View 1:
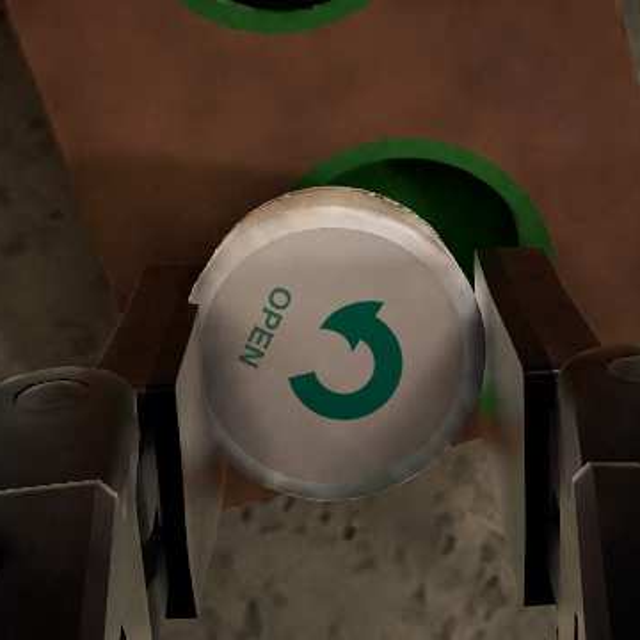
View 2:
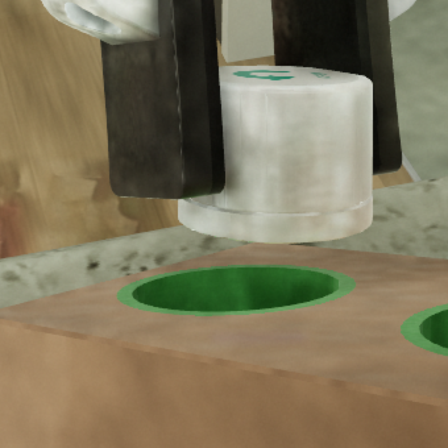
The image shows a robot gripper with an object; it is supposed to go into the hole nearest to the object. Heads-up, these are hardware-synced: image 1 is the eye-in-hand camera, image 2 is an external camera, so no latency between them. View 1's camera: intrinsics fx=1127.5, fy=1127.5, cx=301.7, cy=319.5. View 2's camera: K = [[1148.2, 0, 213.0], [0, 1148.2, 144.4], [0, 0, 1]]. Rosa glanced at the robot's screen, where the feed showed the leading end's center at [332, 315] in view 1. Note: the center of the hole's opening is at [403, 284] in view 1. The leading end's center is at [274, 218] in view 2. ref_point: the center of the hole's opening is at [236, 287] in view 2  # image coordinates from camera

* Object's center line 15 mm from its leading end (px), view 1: [330, 340]
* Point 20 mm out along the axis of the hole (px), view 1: [412, 332]
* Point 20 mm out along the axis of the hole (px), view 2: [230, 158]
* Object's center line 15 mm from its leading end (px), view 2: [277, 125]
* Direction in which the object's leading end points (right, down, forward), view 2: [-0.02, 0.98, 0.18]
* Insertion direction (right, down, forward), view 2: [0.05, 1.00, 0.09]
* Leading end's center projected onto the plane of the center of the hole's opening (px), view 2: [277, 278]
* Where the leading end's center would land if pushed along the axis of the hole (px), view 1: [333, 294]
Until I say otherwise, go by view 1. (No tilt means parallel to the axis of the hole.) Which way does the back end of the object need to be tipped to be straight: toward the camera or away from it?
The back end needs to be tipped away from the camera.
